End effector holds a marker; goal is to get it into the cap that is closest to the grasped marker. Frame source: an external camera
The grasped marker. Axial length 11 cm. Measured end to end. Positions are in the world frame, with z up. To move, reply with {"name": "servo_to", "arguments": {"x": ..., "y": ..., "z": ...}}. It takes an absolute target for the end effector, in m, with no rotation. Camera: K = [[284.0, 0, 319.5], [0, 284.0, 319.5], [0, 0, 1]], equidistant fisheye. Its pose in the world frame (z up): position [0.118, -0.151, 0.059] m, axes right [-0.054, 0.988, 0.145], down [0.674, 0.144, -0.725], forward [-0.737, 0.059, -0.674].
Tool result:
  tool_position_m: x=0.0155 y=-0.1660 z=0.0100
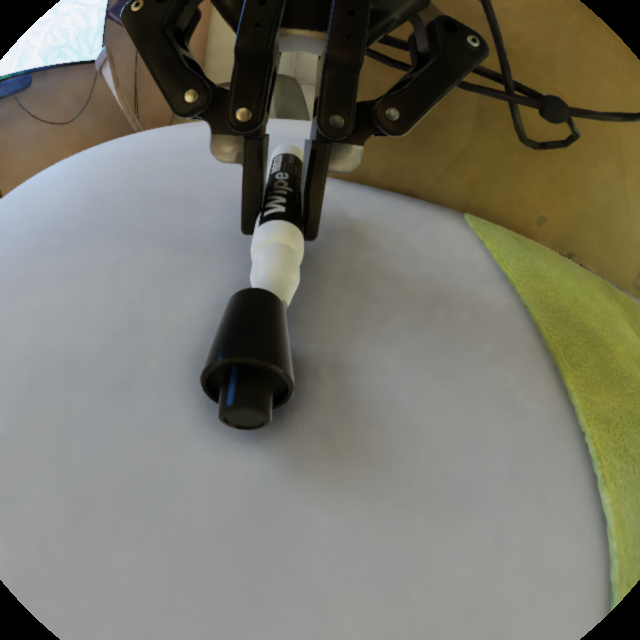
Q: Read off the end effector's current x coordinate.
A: 0.0155

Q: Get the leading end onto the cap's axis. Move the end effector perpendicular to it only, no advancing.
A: {"name": "servo_to", "arguments": {"x": 0.0160, "y": -0.1702, "z": 0.0109}}
